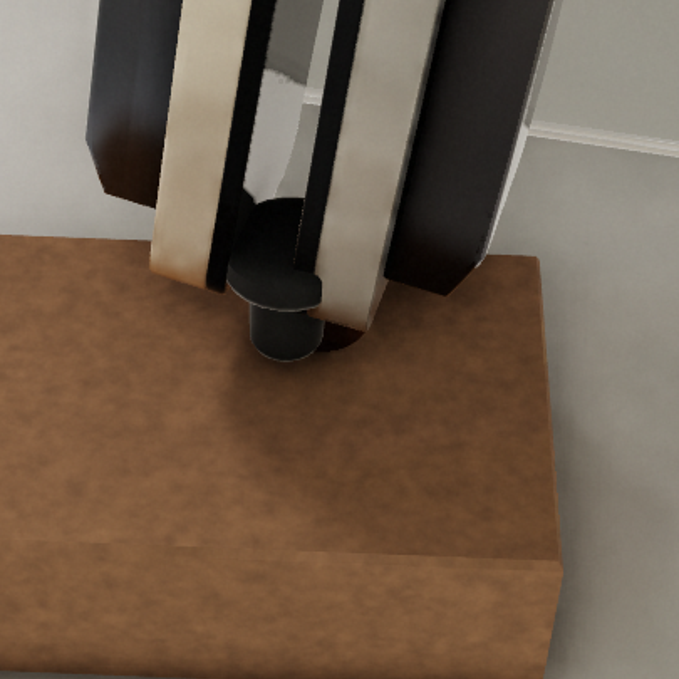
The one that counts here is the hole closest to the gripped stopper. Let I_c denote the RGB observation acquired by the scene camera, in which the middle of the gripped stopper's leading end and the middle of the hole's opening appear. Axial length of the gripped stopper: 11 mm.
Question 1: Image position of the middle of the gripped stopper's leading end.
(286,340)

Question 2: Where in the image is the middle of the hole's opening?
(317,314)

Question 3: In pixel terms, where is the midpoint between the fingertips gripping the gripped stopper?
(290,242)

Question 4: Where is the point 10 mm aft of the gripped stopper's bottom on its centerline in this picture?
(289,246)

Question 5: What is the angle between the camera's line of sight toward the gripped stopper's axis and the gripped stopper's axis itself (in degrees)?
46

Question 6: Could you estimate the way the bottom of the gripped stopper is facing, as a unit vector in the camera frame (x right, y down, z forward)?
[-0.02, 0.65, 0.76]

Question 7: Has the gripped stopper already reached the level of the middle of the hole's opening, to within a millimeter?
Yes

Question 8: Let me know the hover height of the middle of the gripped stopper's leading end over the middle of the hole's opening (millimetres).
0.6

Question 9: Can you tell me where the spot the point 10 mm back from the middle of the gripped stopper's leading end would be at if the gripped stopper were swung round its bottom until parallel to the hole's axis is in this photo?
(289,245)

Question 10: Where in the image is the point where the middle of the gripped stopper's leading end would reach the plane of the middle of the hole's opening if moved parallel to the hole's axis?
(286,345)

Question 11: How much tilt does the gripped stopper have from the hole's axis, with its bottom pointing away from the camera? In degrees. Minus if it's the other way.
1

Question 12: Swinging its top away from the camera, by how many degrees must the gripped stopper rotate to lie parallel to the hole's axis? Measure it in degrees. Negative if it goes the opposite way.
1

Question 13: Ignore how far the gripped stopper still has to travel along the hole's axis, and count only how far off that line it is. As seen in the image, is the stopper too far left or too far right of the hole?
Too far left

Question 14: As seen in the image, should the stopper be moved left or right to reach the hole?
Right

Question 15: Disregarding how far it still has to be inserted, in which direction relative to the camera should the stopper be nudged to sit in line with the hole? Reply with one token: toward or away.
away

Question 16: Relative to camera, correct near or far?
Far

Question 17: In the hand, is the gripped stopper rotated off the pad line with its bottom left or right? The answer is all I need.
Right
